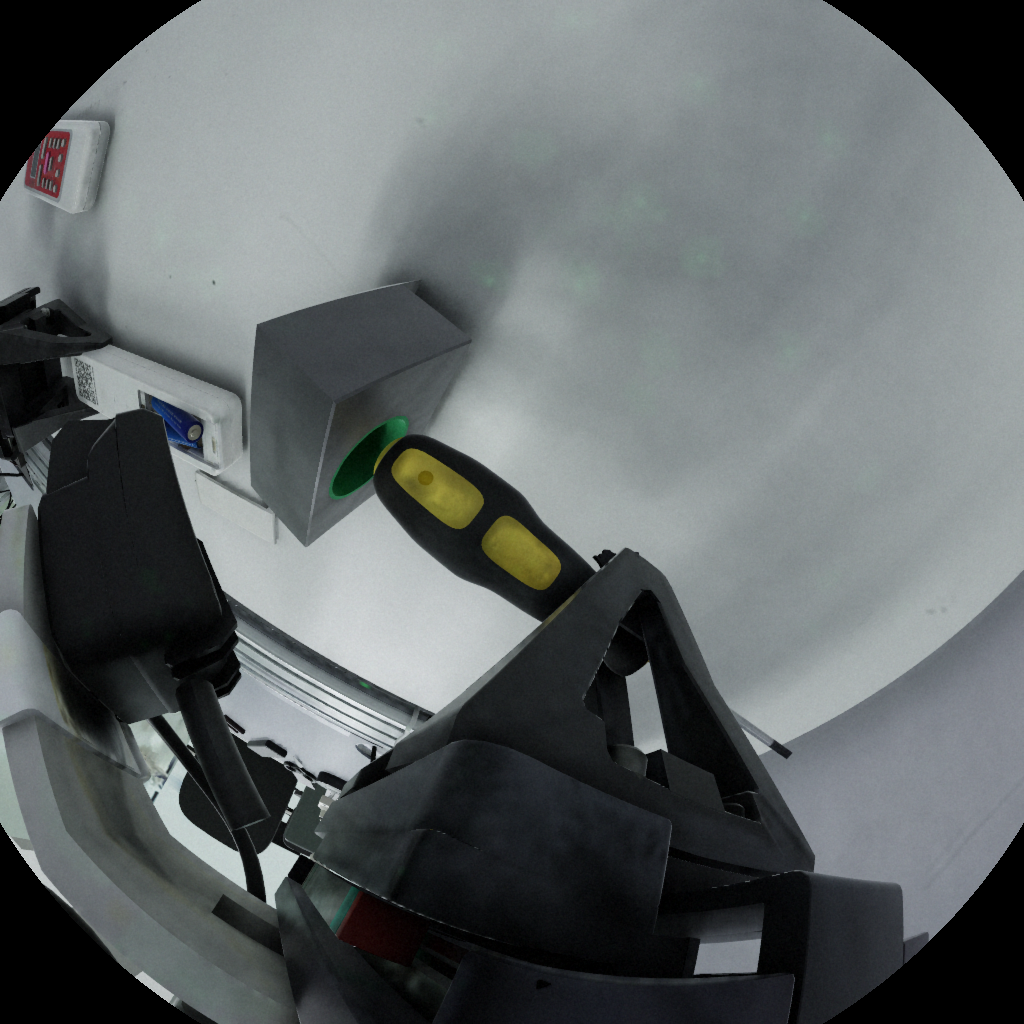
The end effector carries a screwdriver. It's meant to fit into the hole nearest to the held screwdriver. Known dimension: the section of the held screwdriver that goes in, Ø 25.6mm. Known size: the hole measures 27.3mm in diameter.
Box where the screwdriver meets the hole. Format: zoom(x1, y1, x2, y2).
zoom(250, 290, 630, 670)
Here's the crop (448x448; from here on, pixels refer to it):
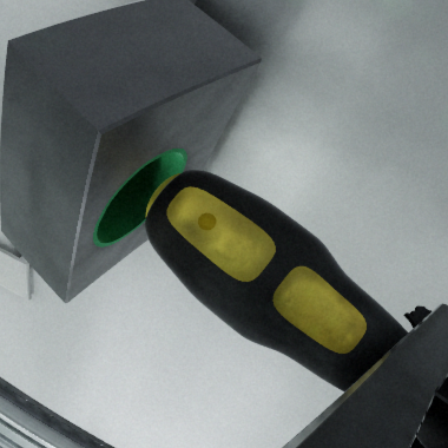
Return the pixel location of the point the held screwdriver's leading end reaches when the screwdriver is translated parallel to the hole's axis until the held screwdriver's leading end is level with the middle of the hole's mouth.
[147, 181]
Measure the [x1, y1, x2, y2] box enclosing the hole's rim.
[97, 152, 183, 243]
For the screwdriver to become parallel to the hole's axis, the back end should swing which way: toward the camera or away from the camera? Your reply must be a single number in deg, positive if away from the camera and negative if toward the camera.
1
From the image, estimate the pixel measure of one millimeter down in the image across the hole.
4.4
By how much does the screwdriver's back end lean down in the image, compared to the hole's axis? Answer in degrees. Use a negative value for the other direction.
-5
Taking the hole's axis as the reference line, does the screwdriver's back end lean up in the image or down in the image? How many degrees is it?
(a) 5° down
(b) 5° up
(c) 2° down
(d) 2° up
b
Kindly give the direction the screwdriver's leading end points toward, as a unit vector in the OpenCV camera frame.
[-0.79, -0.61, 0.00]
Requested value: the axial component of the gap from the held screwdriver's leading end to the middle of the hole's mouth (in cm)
0.4
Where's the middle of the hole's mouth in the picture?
[141, 198]
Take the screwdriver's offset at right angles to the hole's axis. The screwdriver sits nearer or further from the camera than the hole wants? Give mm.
Nearer, 5 mm.
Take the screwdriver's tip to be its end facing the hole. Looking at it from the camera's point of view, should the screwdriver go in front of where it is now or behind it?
behind
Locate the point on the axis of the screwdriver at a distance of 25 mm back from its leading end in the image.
[248, 262]
